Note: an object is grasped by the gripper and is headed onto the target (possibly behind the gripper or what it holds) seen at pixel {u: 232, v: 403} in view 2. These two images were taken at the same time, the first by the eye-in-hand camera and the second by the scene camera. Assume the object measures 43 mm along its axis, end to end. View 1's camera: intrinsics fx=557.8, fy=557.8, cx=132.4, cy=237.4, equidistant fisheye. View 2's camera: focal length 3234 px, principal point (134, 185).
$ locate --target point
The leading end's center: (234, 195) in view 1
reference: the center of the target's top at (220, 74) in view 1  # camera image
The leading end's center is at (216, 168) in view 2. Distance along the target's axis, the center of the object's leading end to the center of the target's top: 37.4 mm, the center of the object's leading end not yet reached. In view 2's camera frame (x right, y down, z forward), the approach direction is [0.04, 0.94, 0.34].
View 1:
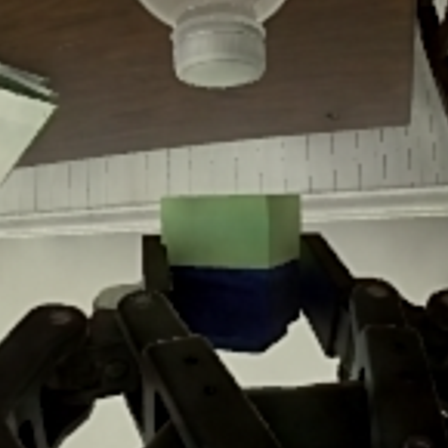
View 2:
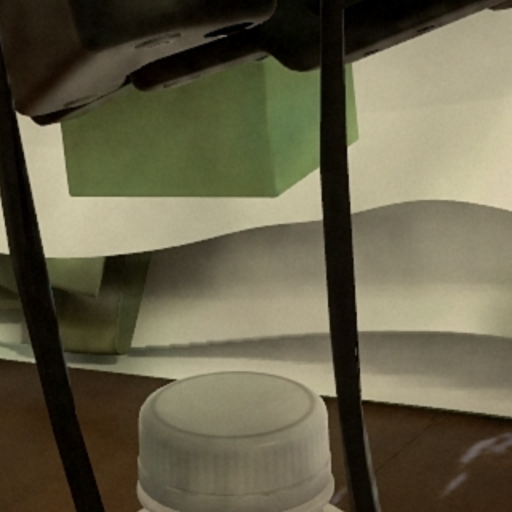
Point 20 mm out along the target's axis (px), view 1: (224, 137)
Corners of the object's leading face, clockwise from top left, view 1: (159, 196), (267, 194), (301, 194), (208, 195)
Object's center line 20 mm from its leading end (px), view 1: (235, 263)
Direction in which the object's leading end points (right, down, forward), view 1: [-0.03, -1.00, -0.07]
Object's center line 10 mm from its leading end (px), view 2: (209, 100)
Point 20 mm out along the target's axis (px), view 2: (228, 277)
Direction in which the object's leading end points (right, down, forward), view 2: [0.11, 0.96, 0.24]
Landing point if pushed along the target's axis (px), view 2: (223, 408)
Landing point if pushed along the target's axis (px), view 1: (227, 73)
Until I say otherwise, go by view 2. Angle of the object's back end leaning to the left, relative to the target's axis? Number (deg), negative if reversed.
4
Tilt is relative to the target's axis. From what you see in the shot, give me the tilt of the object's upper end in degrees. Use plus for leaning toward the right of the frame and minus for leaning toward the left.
-4°
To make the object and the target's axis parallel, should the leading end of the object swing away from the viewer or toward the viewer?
Away
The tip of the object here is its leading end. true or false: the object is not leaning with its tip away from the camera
true
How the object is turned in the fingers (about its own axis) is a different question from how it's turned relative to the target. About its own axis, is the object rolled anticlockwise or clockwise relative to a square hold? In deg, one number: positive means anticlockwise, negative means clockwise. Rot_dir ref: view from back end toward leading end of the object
33
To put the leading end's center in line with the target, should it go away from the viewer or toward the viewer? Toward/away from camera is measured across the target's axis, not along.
Away
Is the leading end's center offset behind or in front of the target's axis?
In front
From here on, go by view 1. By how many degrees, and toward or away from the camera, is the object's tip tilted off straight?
7 degrees, toward the camera.
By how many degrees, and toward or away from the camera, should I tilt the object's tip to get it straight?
7 degrees, away from the camera.
